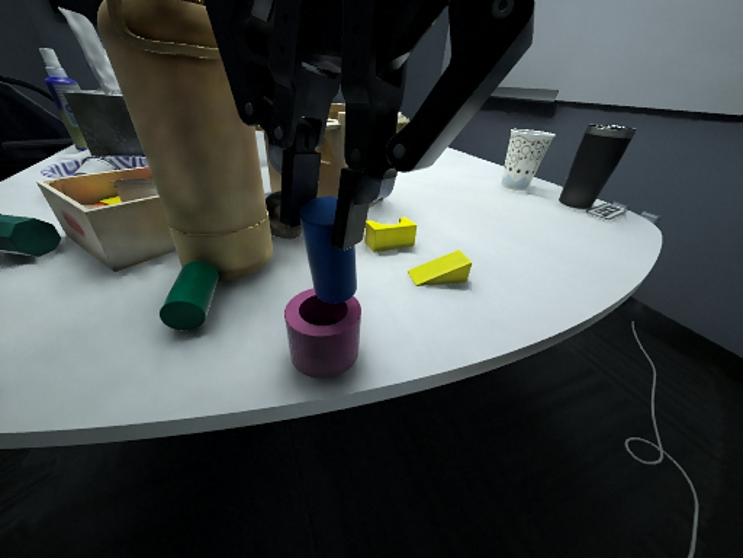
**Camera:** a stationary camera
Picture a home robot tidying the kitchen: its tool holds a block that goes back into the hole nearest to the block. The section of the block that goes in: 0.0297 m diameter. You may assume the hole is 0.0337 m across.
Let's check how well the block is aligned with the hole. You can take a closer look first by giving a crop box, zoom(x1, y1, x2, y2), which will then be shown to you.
zoom(230, 150, 410, 330)
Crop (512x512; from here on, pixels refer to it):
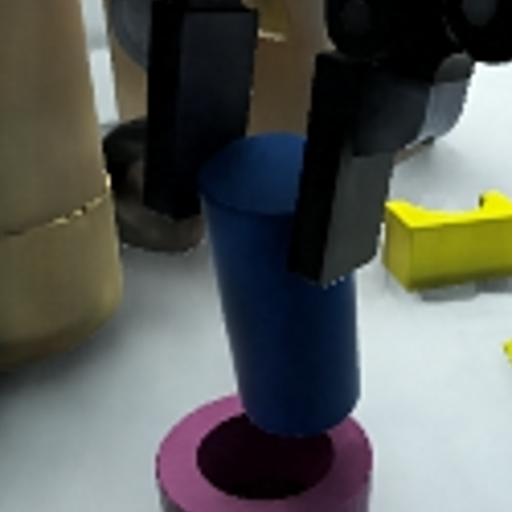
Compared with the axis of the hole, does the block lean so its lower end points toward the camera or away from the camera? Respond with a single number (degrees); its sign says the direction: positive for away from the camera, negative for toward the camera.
10
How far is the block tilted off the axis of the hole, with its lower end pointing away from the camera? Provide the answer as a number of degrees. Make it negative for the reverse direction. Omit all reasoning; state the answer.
10
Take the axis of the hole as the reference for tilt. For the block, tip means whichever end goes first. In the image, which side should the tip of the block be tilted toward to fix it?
Left
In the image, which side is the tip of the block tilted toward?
Right
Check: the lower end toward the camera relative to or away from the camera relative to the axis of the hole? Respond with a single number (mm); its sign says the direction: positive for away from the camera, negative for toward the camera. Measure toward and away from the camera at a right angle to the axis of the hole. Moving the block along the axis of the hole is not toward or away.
5.7
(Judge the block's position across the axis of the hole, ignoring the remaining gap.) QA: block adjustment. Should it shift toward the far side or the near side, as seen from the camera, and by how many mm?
Near side, 5.7 mm
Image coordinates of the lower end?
(300, 392)
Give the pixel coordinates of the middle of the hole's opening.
(266, 452)
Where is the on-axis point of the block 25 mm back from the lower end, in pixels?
(292, 315)
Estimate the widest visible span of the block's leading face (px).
121 px
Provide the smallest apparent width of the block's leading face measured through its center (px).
88 px
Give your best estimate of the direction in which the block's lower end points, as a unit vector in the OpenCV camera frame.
[-0.02, 0.70, 0.71]
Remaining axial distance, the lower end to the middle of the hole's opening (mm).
13.7 mm
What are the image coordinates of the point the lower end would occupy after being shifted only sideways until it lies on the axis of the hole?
(264, 407)
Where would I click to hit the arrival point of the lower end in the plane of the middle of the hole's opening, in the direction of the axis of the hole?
(300, 436)
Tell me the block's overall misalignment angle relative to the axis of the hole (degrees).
11°
